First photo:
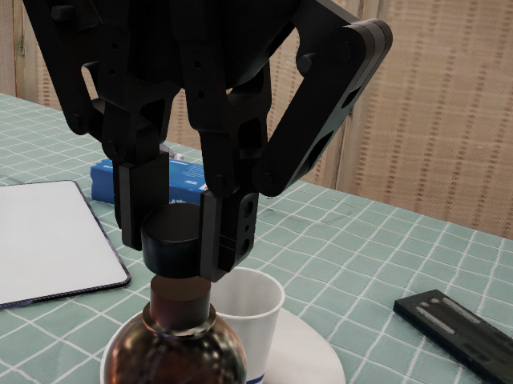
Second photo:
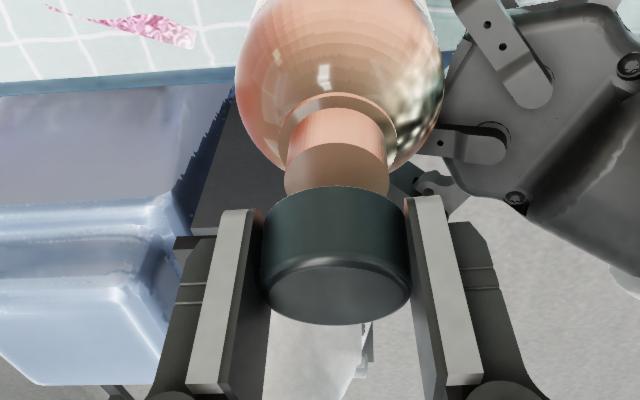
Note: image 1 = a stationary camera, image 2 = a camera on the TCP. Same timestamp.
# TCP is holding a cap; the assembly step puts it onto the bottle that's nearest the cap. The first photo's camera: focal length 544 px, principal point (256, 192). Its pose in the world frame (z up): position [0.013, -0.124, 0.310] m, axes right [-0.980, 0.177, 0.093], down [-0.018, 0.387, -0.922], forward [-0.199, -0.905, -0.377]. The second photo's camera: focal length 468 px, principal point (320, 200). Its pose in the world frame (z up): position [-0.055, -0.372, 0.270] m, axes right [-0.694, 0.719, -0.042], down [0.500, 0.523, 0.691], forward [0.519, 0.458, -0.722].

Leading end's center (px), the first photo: (181, 254)
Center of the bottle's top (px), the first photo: (181, 283)
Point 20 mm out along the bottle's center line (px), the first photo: (183, 240)
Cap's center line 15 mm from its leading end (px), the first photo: (179, 224)
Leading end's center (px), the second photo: (334, 229)
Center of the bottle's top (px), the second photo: (336, 185)
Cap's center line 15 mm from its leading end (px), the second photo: (335, 292)
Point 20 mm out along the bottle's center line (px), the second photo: (334, 249)
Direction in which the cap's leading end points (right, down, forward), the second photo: [0.01, -0.80, 0.60]
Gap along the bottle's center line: 0.0138 m
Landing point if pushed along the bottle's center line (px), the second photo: (335, 186)
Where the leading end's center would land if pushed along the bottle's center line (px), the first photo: (180, 283)

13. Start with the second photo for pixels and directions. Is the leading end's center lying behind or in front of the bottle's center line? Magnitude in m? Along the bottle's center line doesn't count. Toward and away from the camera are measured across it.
Behind, 0.0004 m

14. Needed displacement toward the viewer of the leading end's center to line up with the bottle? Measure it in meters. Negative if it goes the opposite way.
+0.0004

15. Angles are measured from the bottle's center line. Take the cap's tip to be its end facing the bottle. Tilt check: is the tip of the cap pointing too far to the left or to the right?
left

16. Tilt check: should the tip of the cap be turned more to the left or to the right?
right

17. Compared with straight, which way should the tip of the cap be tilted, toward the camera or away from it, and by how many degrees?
Away from the camera, 9.4°

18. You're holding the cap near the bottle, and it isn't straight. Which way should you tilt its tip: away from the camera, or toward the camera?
away
